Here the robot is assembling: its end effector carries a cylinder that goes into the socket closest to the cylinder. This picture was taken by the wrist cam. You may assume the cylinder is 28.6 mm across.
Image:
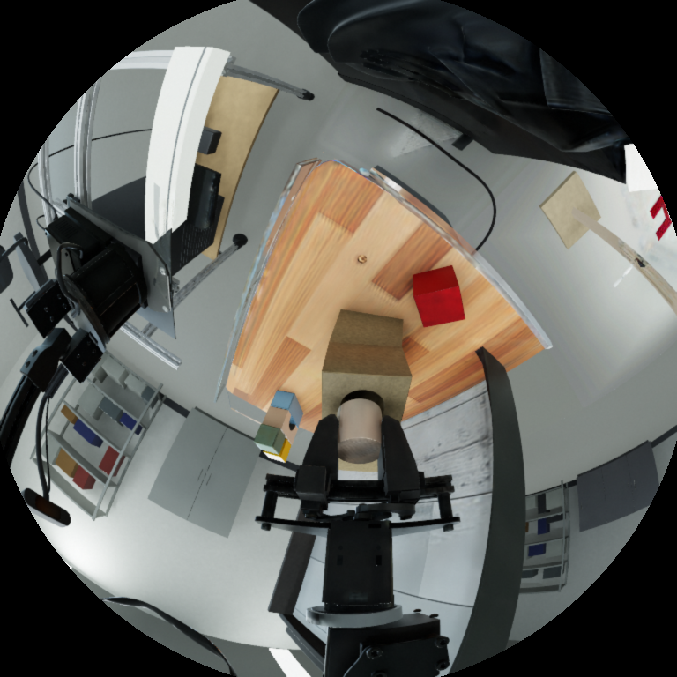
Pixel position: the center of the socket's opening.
(362, 407)
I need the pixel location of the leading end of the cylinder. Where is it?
(359, 413)
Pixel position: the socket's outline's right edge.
(384, 407)
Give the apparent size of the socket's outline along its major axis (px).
45 px
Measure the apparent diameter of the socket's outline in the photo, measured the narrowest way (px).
33 px
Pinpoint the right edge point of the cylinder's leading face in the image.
(381, 413)
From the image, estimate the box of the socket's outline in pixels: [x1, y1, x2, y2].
[340, 389, 384, 423]
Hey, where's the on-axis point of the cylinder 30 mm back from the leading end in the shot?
(359, 452)
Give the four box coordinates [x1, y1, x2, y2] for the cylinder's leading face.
[337, 398, 381, 427]
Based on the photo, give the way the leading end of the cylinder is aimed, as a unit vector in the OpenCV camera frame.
[0.06, -0.51, 0.86]
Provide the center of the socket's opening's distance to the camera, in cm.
16.2 cm
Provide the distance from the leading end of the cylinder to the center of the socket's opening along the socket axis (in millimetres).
3.7 mm
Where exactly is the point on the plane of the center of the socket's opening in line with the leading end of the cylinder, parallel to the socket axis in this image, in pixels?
(359, 409)
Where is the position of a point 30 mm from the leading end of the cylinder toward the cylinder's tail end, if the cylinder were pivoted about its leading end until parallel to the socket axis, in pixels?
(358, 448)
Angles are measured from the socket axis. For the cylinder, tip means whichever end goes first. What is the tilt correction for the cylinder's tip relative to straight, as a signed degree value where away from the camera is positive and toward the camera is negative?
+6°
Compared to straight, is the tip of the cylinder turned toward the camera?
Yes
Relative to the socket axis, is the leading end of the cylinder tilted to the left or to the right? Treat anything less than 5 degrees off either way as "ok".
ok
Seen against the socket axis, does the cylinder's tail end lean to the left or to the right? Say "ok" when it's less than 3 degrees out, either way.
ok
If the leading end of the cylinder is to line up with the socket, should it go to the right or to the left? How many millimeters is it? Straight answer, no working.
right, 2.1 mm
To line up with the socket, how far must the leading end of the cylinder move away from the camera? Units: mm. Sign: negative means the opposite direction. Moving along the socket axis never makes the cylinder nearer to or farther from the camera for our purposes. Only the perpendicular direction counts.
-2.0
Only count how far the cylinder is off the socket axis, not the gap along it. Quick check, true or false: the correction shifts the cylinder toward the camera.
True
